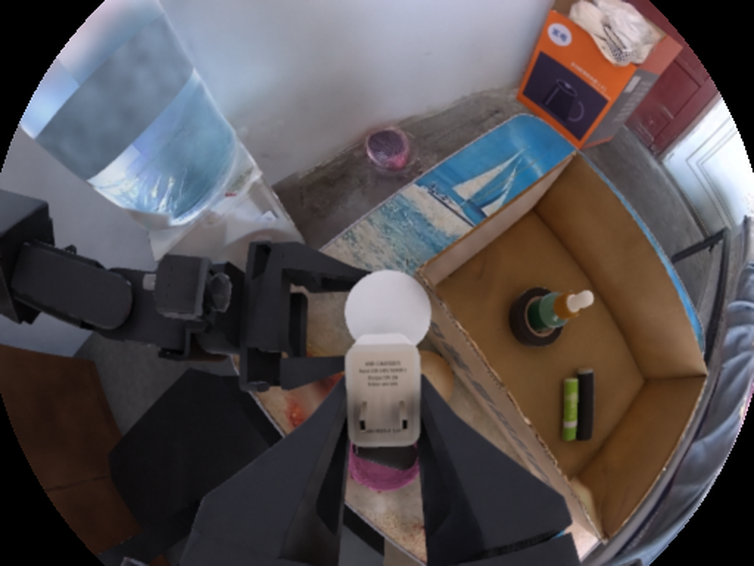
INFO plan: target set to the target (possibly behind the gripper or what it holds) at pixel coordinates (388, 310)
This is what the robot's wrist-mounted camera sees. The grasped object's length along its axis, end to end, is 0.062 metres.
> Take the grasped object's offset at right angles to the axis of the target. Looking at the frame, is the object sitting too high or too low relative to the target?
Too low

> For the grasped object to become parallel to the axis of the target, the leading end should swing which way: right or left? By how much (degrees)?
0 degrees

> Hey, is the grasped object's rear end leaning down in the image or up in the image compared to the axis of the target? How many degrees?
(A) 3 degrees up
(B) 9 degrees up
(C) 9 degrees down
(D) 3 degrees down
C

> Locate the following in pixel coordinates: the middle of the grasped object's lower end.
[383, 370]

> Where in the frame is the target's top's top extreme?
[387, 269]

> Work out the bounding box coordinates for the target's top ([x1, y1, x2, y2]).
[345, 269, 430, 354]

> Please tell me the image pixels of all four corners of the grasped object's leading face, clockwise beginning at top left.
[357, 334], [407, 333], [408, 405], [359, 406]

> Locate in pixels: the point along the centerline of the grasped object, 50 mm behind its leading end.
[383, 400]

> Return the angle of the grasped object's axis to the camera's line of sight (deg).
12 degrees

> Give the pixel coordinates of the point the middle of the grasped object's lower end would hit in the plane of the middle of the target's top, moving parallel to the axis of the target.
[383, 369]

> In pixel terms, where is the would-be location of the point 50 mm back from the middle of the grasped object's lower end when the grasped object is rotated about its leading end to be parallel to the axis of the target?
[382, 377]
